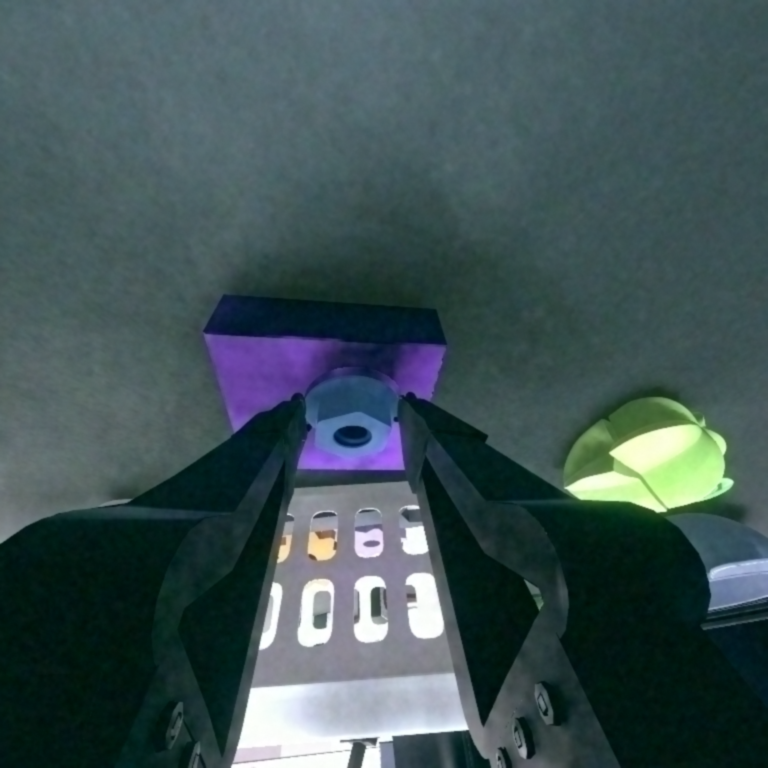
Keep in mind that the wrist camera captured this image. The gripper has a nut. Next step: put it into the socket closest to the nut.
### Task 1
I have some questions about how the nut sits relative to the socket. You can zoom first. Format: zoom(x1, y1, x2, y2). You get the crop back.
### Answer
zoom(260, 280, 470, 490)
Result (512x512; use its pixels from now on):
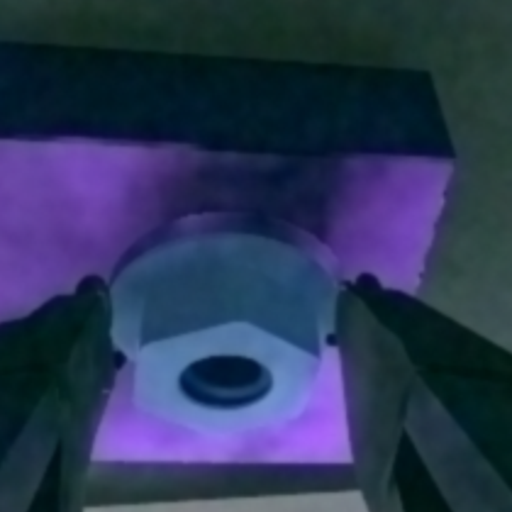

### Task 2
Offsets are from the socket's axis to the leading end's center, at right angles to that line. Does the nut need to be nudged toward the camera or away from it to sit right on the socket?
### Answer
Away from it

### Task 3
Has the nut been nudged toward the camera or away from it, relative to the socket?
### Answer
Toward it

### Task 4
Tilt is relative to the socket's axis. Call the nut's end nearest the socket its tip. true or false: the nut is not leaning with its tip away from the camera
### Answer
true

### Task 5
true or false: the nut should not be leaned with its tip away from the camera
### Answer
false
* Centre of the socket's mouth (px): (229, 301)
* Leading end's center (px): (225, 312)
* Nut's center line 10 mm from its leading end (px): (225, 368)
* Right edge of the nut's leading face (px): (341, 312)
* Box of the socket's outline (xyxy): [107, 211, 348, 374]
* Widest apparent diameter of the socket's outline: 240 px
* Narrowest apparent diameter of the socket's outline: 162 px
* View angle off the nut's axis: 51°
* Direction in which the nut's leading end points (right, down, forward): [-0.06, -0.72, 0.69]
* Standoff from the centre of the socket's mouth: 10.5 mm
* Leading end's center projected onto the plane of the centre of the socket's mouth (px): (226, 262)
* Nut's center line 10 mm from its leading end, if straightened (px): (225, 367)
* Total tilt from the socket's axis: 2°
